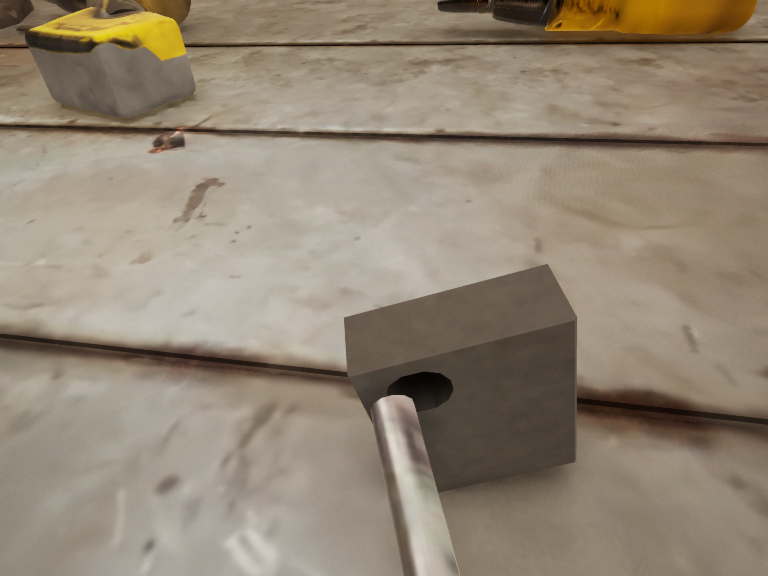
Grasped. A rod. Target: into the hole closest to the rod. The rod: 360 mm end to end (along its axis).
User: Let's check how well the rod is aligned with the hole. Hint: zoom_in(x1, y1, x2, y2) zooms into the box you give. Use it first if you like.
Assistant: zoom_in(260, 300, 500, 540)
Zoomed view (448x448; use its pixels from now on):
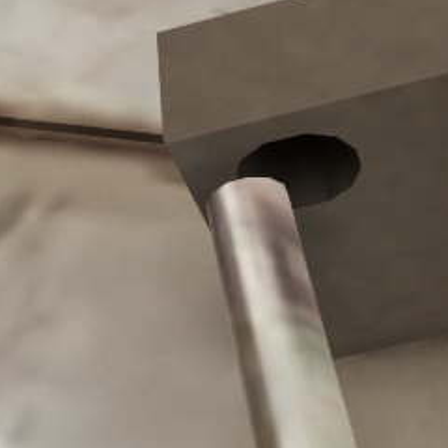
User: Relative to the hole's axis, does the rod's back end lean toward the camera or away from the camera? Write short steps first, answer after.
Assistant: If it were straight, the rod would be seen about 55° from end-on
It's seen about 59° from end-on
Its back end leans 59 - 55 = 4° away from the camera, so its leading end points toward the camera
Answer: away
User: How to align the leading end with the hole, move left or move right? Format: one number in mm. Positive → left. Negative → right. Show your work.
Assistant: Leading end at (247, 198), hole at (297, 173)
Gap along the axis ≈ 5.3 mm
Pushed straight in, it lands at (242, 160)
Its miss has a component of 52.5 px left
Scale that way ≈ 8.43 px/mm
Offset = 52.5 / 8.43 = 6.2 mm
Answer: -6.2
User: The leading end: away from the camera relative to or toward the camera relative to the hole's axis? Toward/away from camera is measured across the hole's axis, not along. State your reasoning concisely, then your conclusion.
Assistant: Leading end at (247, 198), hole at (297, 173)
Gap along the axis ≈ 5.3 mm
Pushed straight in, it lands at (242, 160)
Its miss has a component of 21.3 px toward the camera
Scale that way ≈ 5.09 px/mm
Offset = 21.3 / 5.09 = 4.2 mm
Answer: toward
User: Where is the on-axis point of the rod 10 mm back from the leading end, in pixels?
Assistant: (259, 281)
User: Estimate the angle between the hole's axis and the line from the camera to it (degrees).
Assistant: 54
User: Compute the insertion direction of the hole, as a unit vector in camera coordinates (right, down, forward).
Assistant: [-0.10, -0.66, 0.74]
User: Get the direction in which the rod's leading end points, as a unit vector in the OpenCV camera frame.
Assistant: [-0.12, -0.71, 0.69]
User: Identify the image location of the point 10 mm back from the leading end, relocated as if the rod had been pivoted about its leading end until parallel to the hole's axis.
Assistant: (258, 278)
